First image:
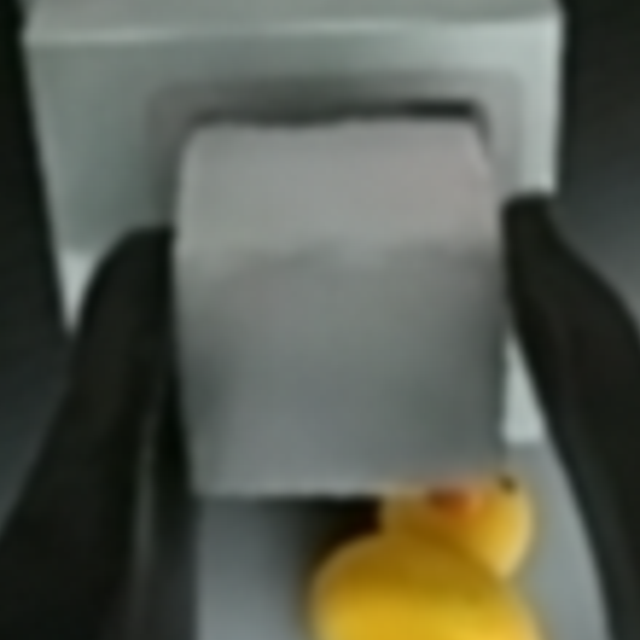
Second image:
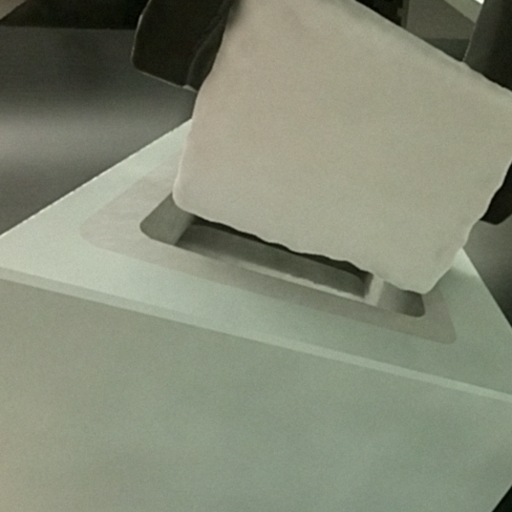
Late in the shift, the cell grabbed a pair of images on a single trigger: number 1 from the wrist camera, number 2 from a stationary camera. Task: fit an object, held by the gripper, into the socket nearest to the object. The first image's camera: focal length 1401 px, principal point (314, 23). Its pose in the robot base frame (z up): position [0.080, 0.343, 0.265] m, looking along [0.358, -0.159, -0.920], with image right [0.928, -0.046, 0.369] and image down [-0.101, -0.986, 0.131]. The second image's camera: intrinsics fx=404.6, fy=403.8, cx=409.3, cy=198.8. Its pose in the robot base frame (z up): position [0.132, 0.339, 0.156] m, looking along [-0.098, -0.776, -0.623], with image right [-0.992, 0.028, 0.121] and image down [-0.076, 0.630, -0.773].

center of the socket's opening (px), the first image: (338, 228)
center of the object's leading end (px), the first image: (332, 240)
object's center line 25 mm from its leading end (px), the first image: (336, 362)
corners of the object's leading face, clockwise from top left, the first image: (184, 119), (476, 112), (472, 355), (200, 361)
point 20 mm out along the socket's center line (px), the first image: (343, 337)
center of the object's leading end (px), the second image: (323, 200)
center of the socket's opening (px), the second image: (307, 220)
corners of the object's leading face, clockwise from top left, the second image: (240, 120), (408, 192), (434, 306), (158, 215)
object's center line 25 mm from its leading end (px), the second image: (398, 46)
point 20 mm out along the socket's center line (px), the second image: (358, 105)
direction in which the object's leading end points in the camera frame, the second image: [-0.47, 0.80, 0.37]
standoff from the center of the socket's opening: 5 mm
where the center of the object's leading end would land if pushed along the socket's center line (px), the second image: (311, 227)
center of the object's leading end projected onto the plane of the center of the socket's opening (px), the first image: (331, 216)
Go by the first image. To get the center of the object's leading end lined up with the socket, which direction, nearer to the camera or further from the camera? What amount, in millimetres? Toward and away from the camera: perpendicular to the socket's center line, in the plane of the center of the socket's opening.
further, 2 mm
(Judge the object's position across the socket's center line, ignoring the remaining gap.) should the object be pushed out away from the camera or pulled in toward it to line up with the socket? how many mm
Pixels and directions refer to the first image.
pushed out away from the camera, 2 mm
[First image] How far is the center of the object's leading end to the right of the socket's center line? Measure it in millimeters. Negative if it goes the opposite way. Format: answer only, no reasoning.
-1
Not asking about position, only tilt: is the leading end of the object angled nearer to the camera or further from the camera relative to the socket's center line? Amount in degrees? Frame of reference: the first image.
further, 7°
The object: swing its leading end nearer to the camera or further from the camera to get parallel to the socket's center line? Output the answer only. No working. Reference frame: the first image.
nearer
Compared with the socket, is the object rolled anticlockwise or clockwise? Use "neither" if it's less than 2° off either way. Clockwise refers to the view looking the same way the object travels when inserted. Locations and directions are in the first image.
neither
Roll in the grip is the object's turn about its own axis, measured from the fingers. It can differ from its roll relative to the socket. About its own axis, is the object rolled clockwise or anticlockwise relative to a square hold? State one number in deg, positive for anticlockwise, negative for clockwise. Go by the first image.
-7
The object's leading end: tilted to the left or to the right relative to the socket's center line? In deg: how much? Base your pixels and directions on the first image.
0°
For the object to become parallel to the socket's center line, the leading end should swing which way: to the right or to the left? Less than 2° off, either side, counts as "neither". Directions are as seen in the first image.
neither
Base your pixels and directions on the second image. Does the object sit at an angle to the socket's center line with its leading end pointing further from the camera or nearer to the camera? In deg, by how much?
further, 7°
